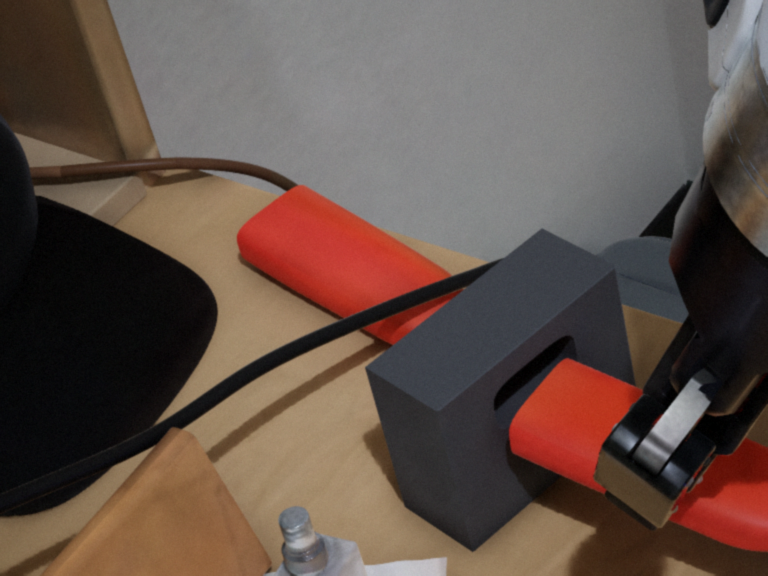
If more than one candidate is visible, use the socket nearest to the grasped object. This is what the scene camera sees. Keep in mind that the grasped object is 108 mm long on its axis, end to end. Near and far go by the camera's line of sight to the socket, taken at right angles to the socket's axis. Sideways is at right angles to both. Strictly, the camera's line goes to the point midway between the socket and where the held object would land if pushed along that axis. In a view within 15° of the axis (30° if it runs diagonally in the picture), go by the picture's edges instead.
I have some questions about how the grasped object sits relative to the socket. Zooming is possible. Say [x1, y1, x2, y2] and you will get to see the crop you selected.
[368, 176, 768, 576]
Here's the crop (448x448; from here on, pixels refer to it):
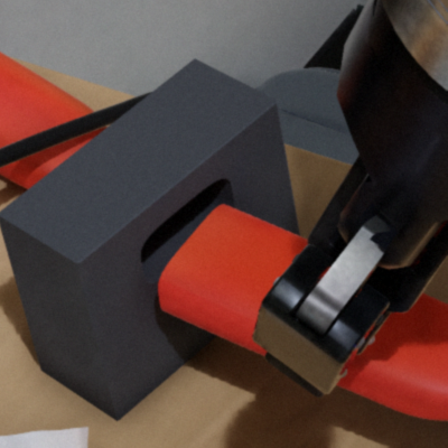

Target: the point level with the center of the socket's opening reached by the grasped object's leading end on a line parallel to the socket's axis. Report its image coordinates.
[182, 250]

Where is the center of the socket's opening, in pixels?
[188, 230]

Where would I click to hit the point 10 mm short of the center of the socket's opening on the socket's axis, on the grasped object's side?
[210, 243]

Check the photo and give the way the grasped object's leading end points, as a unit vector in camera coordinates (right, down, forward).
[-0.79, -0.33, 0.51]

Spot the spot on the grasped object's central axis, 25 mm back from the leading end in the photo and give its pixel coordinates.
[258, 284]

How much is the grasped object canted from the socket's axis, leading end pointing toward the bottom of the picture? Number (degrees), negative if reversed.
6

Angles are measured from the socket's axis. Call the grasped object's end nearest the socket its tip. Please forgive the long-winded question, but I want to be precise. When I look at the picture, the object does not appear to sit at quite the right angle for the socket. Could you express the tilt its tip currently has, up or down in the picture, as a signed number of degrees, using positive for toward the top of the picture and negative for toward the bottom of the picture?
-6°

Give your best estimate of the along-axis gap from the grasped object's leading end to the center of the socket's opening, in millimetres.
5

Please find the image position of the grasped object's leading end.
[192, 256]

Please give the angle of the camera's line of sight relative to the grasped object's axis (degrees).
64

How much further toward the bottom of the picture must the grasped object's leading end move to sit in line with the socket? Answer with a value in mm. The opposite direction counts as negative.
-6

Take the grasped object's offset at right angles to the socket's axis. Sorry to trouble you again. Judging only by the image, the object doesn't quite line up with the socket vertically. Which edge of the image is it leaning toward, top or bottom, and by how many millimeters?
Bottom, 6 mm

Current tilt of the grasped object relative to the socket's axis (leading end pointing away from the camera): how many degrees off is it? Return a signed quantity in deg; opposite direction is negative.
-9

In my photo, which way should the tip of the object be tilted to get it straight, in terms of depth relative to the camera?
Away from the camera

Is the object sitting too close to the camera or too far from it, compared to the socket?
Too far

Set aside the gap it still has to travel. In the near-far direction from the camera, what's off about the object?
It's too far from the camera.
